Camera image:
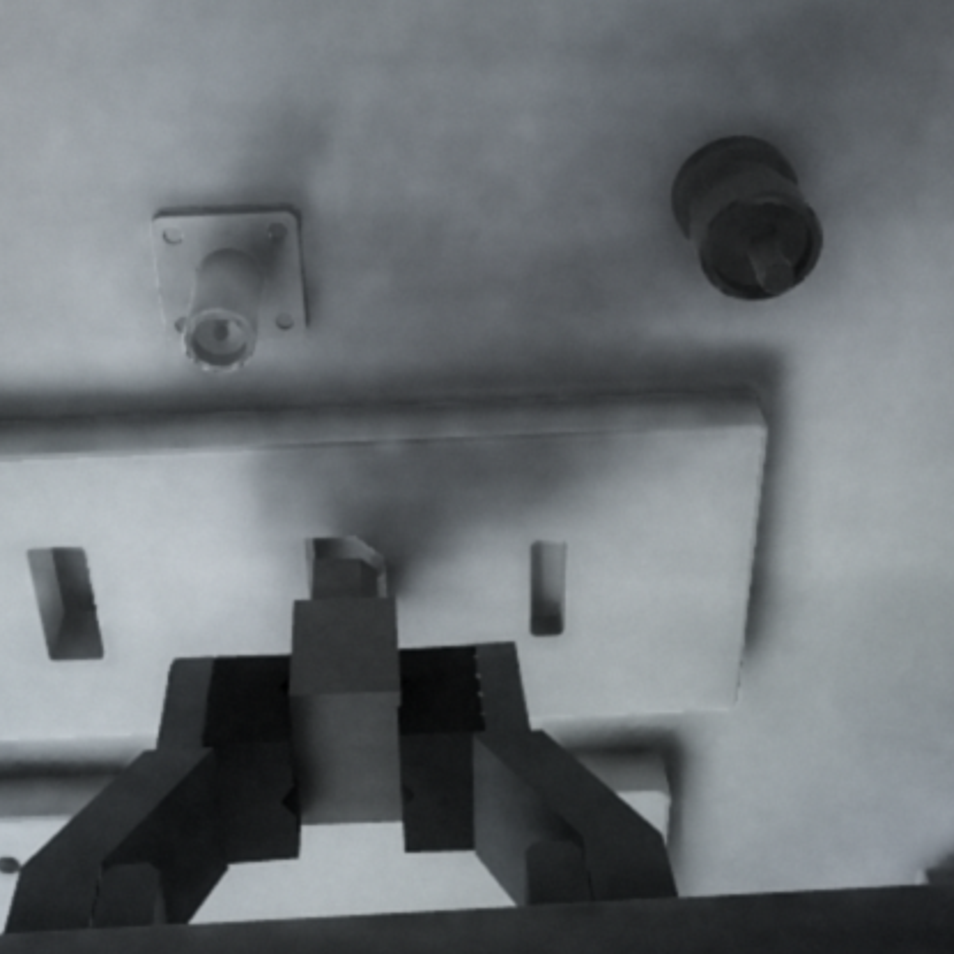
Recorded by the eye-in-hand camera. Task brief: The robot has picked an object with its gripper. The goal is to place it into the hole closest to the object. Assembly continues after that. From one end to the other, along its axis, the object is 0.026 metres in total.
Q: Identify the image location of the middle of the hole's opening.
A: (347, 593)

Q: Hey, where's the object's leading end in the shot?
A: (347, 608)

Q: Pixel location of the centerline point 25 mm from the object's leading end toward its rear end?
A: (347, 755)

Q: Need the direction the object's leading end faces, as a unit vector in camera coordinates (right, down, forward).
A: [-0.04, -0.50, 0.87]

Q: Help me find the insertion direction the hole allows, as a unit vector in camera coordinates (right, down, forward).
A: [-0.02, -0.50, 0.87]

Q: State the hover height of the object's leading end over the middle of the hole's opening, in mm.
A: 4.6 mm

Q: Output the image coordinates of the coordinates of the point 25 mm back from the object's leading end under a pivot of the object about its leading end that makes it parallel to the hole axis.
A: (344, 755)

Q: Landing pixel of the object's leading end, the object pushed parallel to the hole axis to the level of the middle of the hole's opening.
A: (347, 584)

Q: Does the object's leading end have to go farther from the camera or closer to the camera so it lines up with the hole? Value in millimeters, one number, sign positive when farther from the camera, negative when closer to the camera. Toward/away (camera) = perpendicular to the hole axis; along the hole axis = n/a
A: 1.5

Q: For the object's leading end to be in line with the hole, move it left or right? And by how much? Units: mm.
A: 0.0 mm

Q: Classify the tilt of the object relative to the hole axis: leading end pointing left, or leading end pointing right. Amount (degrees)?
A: left, 1°

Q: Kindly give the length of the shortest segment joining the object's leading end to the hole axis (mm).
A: 1.5 mm
